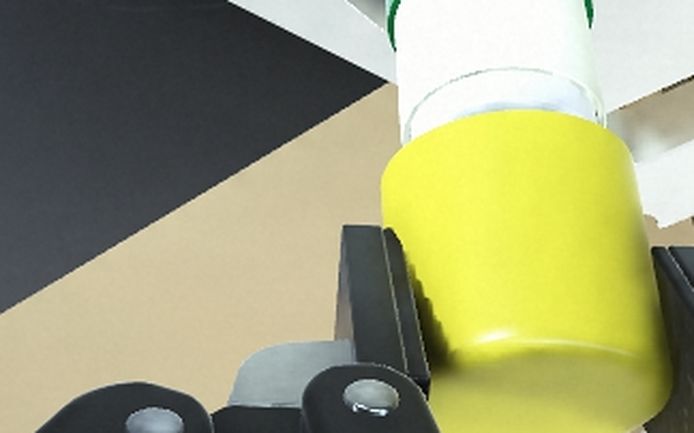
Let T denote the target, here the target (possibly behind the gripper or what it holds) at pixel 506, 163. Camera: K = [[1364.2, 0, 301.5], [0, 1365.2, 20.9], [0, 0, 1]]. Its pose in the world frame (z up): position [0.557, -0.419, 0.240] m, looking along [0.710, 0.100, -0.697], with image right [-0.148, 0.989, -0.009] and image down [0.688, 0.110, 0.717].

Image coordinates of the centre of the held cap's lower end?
[506, 180]

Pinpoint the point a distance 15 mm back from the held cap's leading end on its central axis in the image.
[520, 289]

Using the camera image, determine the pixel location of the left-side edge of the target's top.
[412, 173]

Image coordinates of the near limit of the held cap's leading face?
[497, 109]

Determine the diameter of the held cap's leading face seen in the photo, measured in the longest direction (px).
254

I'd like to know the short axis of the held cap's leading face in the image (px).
134

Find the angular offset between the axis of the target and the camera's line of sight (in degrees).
52.1

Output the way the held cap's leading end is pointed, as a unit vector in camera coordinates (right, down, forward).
[-0.01, -0.78, 0.63]

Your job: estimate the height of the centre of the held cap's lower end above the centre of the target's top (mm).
7

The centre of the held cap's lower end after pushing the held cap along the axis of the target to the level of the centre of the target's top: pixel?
[501, 137]

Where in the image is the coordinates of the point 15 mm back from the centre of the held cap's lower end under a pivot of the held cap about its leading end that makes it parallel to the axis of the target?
[518, 283]

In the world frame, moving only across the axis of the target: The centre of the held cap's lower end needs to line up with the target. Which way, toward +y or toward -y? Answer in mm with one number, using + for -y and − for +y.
-2

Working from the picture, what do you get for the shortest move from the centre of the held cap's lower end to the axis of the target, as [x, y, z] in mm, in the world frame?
[5.1, 2.1, 0.0]

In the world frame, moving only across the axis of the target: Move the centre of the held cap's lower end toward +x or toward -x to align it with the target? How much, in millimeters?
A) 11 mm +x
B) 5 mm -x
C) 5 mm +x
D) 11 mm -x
C

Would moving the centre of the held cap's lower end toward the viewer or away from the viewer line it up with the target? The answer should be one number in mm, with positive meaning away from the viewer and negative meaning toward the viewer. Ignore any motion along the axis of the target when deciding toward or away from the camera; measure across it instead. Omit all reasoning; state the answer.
5

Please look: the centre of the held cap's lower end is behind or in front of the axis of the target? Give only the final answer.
In front

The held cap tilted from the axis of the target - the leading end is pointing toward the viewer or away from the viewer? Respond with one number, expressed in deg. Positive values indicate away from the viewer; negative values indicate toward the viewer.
-5.3

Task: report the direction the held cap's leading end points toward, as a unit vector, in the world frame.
[-0.09, -0.03, -1.00]
